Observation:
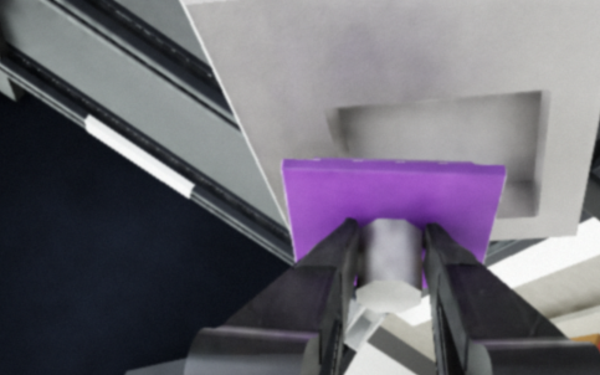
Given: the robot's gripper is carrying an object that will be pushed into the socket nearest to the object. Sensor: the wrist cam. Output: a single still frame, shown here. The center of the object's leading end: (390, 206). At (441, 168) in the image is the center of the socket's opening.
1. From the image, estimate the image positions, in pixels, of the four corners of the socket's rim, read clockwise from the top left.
(322, 108), (551, 89), (538, 216), (359, 227)
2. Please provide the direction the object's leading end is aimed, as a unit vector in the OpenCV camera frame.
[0.03, -0.83, 0.55]
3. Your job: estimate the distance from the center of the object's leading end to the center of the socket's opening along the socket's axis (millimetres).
16.2 mm
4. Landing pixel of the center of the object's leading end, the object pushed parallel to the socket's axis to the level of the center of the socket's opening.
(391, 158)
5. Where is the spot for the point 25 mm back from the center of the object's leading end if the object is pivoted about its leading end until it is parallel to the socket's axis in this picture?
(389, 289)
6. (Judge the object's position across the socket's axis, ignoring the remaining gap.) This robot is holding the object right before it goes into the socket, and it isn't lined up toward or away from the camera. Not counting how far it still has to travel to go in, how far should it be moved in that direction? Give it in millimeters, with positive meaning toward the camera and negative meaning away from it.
-4.9 mm
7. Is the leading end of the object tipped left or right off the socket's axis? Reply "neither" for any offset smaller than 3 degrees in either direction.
neither
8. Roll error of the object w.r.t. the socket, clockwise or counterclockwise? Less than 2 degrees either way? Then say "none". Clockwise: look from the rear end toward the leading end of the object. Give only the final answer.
clockwise
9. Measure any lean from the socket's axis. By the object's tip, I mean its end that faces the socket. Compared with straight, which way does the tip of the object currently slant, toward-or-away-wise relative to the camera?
Away from the camera
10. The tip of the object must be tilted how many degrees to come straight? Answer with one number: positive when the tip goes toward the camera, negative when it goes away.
+3°
